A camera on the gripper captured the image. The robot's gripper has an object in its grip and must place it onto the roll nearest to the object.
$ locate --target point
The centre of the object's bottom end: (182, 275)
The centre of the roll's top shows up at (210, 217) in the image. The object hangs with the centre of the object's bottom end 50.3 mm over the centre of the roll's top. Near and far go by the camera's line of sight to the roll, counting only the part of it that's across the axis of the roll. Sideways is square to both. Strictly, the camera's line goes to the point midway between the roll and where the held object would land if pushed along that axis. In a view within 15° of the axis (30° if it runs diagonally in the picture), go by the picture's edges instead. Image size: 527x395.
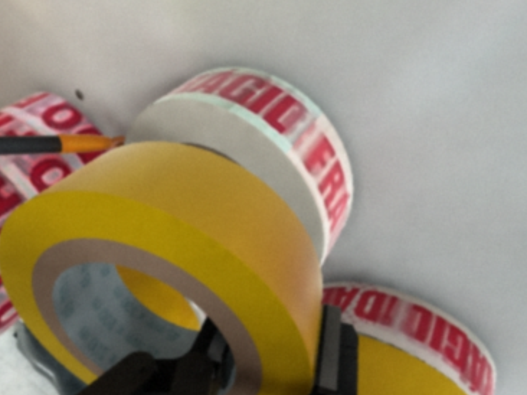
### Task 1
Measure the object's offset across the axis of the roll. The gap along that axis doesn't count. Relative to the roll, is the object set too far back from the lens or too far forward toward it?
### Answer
Too far forward toward the lens, 18 mm.
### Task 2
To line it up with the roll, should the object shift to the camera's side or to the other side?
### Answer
the other side
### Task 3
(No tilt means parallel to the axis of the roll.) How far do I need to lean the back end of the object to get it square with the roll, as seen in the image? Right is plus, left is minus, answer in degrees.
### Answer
-6°
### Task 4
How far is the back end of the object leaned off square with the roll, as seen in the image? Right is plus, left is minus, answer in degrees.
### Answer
6°
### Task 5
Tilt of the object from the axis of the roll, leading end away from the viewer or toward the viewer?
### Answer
away
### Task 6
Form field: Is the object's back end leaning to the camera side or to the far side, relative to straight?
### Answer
The back end leans 17° to the camera side.
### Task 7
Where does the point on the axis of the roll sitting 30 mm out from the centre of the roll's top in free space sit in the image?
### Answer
(180, 248)
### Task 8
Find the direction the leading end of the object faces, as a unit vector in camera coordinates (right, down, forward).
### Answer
[0.35, -0.59, 0.73]
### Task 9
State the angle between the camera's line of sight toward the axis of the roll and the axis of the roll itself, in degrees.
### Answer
53°
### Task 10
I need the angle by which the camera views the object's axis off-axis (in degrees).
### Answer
47°
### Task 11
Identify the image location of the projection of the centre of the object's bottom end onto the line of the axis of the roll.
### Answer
(157, 273)
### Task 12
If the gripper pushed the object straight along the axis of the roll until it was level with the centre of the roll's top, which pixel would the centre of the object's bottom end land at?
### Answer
(235, 214)
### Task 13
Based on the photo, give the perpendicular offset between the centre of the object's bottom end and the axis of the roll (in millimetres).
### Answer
21 mm
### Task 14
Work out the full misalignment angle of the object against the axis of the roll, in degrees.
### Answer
18°
